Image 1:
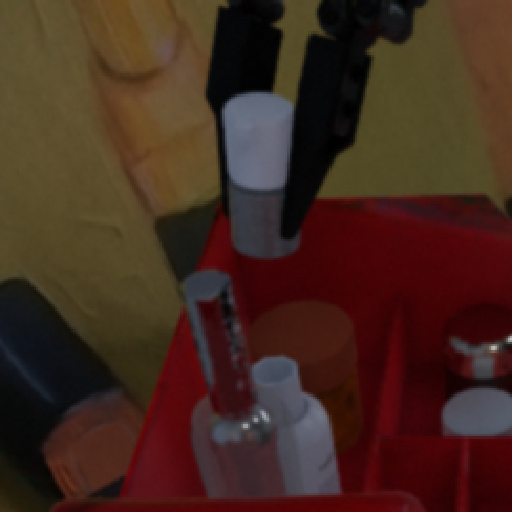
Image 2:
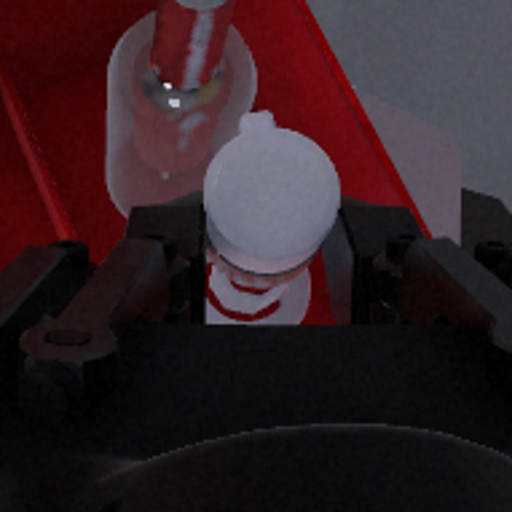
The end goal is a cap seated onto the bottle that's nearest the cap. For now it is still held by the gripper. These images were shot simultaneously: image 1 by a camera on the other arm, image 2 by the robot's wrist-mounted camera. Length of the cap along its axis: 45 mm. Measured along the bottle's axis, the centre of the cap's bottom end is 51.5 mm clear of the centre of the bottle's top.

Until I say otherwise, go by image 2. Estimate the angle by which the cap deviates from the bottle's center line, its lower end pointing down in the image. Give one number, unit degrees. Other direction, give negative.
-6
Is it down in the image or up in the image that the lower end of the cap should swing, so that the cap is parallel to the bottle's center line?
Down
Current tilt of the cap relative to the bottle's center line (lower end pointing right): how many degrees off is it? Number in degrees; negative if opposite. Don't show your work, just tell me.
5
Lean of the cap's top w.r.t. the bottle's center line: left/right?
Left
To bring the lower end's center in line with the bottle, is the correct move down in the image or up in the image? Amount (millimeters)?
Up, 4.9 mm
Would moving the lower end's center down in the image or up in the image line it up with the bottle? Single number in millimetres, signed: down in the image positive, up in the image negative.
-4.9
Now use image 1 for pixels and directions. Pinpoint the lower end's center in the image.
x=266, y=242
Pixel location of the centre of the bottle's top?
x=273, y=370
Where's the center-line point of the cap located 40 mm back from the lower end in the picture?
x=259, y=122
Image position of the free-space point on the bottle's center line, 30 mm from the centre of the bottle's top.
x=259, y=301
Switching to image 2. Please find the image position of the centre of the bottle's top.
x=254, y=263
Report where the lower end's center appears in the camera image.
x=260, y=230
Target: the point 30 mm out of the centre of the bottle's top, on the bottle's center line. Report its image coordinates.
x=270, y=234
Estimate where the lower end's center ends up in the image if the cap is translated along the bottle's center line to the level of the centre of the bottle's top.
x=234, y=281
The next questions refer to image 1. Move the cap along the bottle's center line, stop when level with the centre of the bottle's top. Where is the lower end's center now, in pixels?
x=290, y=367
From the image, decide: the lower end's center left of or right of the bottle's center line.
Right
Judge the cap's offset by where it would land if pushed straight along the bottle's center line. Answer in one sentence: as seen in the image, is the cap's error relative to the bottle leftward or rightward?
Its error is rightward.
